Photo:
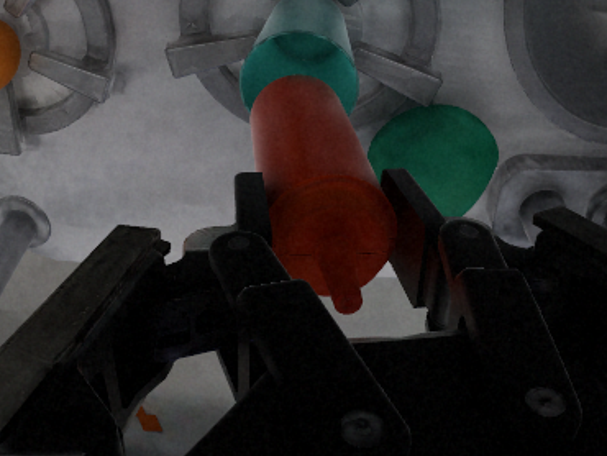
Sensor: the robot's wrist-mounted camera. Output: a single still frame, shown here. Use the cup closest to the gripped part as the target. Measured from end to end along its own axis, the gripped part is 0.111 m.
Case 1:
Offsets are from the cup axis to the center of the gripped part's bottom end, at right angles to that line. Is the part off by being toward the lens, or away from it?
Away from the lens, 2 mm.
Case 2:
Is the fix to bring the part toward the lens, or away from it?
Toward the lens, 2 mm.
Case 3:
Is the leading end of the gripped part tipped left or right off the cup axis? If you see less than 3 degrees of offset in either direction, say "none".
Left
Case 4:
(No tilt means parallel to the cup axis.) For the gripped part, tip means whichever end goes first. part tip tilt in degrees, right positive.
-8
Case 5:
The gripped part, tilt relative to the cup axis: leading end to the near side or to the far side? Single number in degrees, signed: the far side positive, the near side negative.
10
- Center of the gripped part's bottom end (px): (296, 118)
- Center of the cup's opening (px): (298, 86)
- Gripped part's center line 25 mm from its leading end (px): (304, 144)
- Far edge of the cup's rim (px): (292, 135)
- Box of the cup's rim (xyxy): [242, 33, 356, 136]
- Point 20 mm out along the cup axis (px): (295, 110)
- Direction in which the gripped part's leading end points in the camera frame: [-0.01, -0.42, 0.91]
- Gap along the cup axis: 23 mm
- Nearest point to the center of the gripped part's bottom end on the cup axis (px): (295, 113)
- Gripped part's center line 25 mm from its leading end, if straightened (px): (291, 154)
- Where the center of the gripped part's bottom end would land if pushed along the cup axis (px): (300, 91)
